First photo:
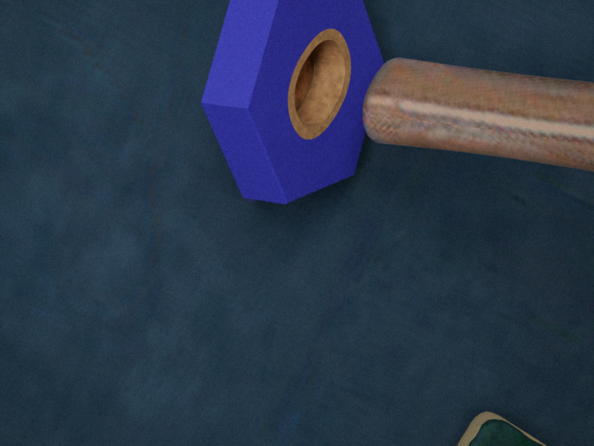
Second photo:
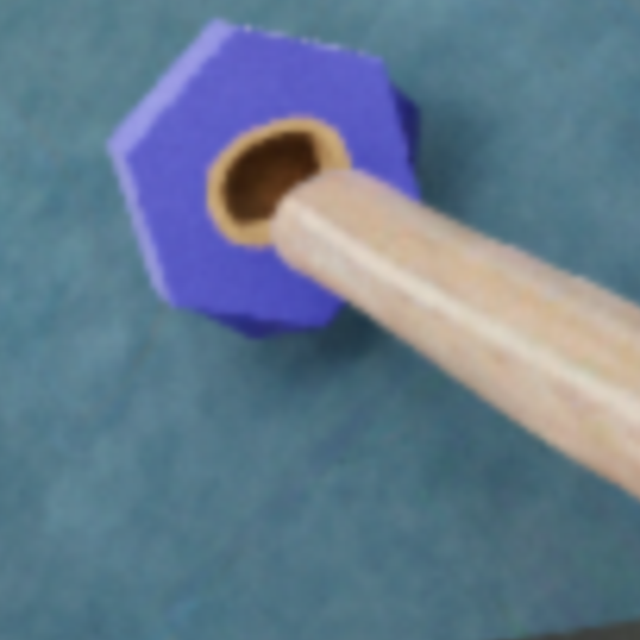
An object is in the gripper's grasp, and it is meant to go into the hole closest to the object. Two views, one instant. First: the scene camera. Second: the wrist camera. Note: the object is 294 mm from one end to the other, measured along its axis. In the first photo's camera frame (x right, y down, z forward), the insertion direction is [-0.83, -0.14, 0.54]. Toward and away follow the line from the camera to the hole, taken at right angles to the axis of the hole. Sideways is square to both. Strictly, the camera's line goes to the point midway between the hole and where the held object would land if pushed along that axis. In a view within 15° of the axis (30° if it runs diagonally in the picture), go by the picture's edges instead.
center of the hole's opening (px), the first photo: (320, 84)
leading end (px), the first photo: (383, 99)
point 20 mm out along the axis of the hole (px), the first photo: (377, 90)
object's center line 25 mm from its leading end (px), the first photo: (457, 109)
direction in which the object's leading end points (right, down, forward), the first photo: [-0.83, -0.15, 0.54]
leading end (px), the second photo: (326, 218)
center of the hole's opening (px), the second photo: (280, 182)
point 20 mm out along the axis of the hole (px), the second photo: (311, 200)
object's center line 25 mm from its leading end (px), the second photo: (371, 245)
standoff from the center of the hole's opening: 1.9 cm
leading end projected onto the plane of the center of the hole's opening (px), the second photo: (296, 201)
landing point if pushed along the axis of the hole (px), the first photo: (329, 93)
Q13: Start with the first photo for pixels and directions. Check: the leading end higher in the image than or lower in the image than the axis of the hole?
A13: lower
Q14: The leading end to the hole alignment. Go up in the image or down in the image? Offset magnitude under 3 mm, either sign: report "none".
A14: none
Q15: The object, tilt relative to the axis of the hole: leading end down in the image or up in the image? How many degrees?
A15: 1 degree up
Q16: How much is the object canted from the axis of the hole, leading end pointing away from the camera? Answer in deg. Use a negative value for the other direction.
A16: 0
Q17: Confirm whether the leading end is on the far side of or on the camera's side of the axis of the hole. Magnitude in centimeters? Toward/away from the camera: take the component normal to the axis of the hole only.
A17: 0.6 cm to the far side
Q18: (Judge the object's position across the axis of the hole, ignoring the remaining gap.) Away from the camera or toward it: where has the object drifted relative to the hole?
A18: Away from it
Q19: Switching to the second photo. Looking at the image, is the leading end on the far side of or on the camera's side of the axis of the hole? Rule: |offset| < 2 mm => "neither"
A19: far side
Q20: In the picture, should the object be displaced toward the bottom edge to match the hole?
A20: No
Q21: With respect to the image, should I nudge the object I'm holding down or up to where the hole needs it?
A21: up
